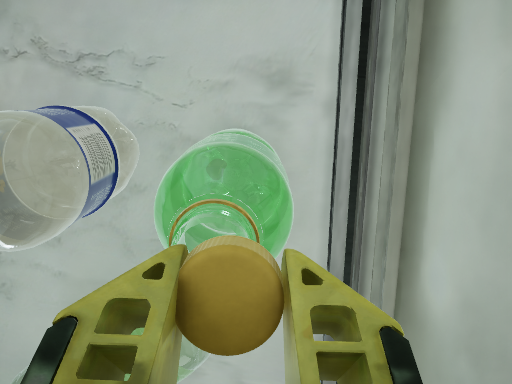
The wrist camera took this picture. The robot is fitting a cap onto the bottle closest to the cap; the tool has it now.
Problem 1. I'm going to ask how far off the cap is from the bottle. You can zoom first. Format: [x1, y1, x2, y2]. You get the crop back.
[110, 164, 330, 384]
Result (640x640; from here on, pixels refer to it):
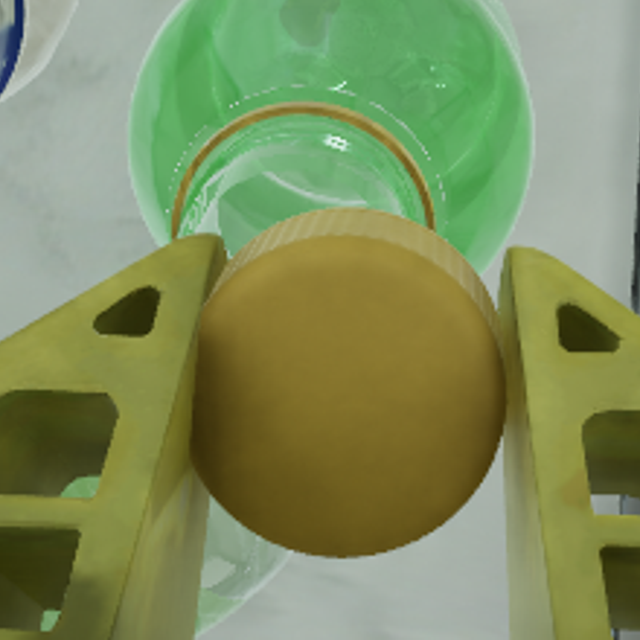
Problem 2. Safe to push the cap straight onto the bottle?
Not yet. Swing the cap's back end 6.0° to the far side, pivoting on its leading end. Shift the cap 8 mm left and 3 mm to the near side. Then slide it straight on.
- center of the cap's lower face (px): [349, 360]
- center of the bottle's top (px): [292, 269]
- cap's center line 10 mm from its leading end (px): [342, 392]
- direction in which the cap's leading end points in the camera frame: [0.00, -0.09, 1.00]
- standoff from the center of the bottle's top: 12 mm
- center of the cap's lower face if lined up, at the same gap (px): [279, 311]
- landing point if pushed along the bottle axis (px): [356, 314]
